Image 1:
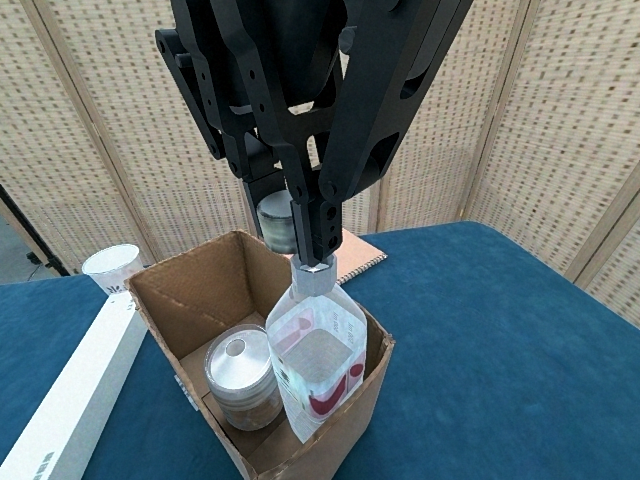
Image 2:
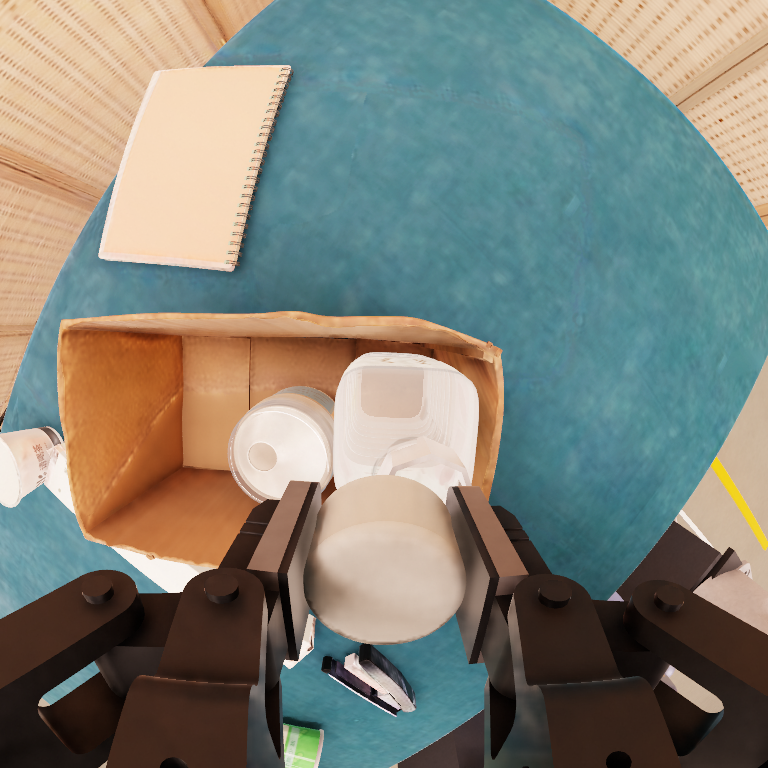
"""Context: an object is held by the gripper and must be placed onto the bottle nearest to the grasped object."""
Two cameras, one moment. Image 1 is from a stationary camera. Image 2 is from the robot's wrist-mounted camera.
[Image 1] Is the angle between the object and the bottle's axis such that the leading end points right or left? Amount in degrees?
Right, 3 deg
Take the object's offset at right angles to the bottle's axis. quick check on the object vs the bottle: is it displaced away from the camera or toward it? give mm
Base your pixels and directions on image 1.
away from the camera, 6 mm
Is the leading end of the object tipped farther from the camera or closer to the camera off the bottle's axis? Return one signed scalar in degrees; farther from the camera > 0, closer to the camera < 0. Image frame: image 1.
3
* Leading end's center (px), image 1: (293, 235)
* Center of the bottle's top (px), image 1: (313, 257)
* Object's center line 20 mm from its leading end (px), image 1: (287, 204)
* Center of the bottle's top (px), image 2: (426, 502)
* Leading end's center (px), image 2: (383, 536)
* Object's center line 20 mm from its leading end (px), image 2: (384, 592)
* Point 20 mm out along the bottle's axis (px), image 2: (437, 540)
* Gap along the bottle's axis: 12 mm
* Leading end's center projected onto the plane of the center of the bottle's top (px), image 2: (383, 514)
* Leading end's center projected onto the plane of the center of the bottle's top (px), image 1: (295, 252)
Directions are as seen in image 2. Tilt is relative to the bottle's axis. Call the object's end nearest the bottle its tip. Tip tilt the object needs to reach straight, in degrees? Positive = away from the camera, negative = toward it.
+4°
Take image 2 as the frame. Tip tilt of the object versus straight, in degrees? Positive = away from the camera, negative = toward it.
-4°
